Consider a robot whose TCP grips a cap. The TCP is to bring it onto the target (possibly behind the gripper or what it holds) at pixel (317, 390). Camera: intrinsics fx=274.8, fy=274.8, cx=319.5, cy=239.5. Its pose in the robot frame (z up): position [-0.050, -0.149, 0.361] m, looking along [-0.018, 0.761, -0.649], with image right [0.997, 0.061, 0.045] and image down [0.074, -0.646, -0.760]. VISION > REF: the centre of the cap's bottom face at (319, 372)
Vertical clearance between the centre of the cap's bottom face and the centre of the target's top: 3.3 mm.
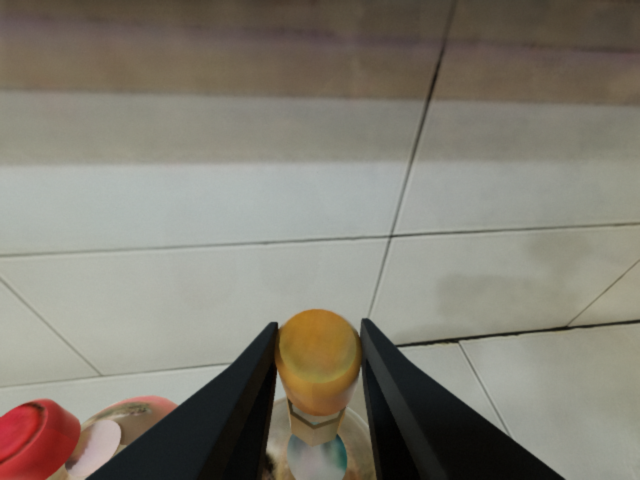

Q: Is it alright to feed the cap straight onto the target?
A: Not yet. Swing the cap's rear end 3° away from the camera, pivoting on its bottom. Shift the cap 6 mm towards the camera. Then push it straight on.
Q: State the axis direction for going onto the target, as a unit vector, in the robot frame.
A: [0.00, 0.00, -1.00]
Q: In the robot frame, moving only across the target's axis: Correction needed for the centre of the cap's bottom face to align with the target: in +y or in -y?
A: -y
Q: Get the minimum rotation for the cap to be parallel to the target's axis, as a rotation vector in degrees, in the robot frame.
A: [-3, 0, 0]
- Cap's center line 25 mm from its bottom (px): (321, 347)
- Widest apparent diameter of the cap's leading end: 80 px
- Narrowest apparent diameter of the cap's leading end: 76 px
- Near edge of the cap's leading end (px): (315, 416)
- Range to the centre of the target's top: 13.6 cm
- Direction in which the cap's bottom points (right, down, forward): [-0.03, 0.72, 0.69]
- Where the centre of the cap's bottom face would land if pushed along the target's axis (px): (319, 376)
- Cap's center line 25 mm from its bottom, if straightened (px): (322, 343)
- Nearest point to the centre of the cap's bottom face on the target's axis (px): (318, 387)
